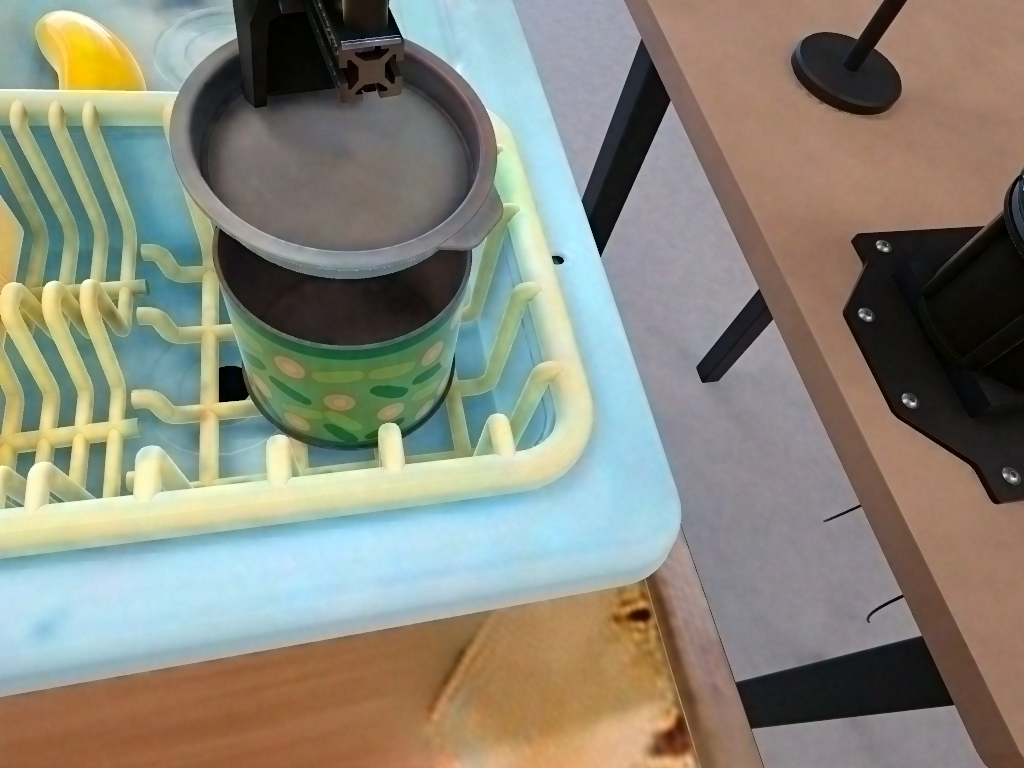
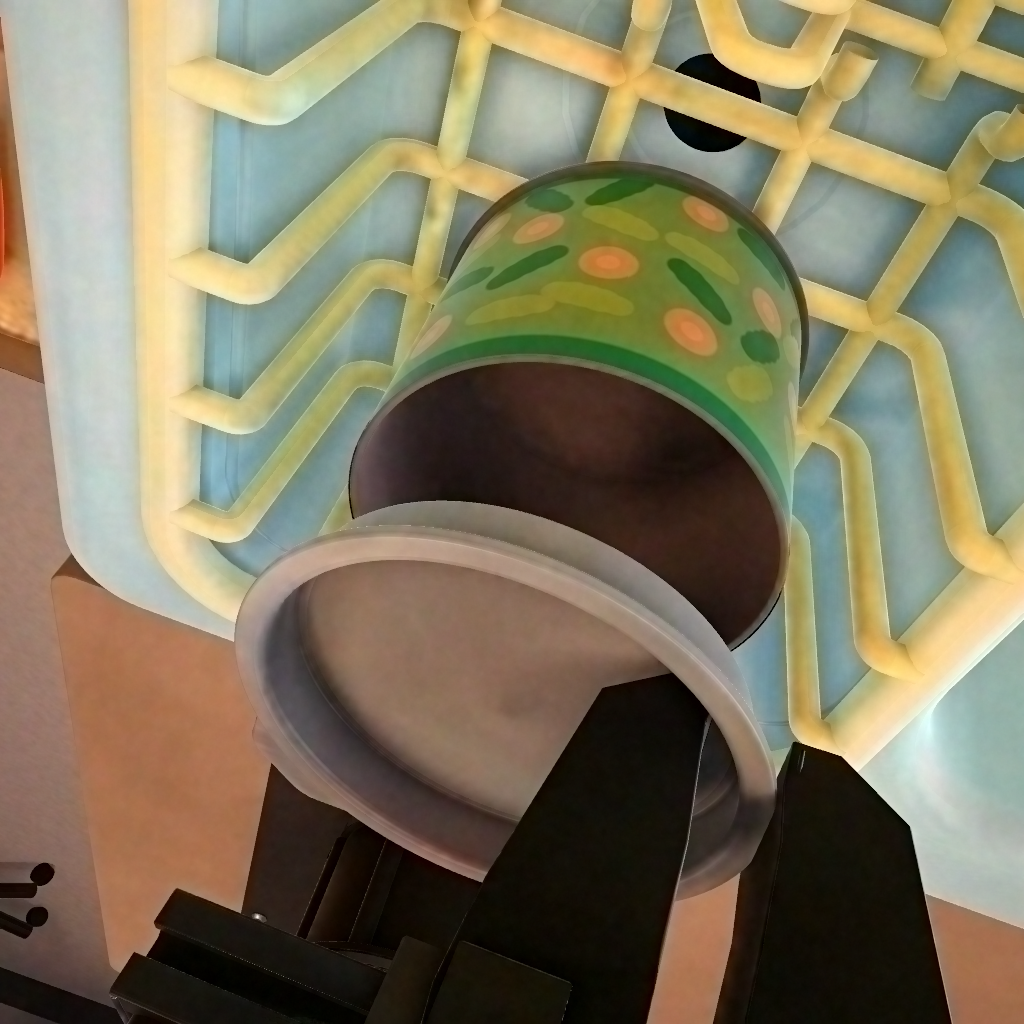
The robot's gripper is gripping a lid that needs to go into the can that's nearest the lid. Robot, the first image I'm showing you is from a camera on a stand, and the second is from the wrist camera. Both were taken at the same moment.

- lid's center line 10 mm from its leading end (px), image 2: (486, 747)
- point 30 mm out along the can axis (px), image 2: (508, 710)
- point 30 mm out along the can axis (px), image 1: (343, 151)
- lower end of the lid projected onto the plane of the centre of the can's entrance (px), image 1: (346, 245)
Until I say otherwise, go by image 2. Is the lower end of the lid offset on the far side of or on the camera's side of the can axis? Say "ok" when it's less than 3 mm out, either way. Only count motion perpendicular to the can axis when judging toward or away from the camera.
ok
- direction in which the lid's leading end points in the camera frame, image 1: [-0.20, 0.41, 0.89]
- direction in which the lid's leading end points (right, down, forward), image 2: [0.32, -0.63, 0.71]
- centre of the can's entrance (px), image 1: (347, 244)
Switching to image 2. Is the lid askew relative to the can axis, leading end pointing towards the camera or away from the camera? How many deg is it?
0°
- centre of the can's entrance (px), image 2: (559, 541)
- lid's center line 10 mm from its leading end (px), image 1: (341, 132)
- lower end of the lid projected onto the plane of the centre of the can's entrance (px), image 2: (557, 539)
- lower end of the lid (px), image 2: (513, 682)
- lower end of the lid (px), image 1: (342, 166)
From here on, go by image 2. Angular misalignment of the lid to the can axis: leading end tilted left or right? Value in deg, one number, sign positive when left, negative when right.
-5
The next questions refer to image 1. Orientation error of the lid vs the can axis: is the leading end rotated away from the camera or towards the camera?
away
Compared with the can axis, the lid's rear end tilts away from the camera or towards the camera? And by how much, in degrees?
5° towards
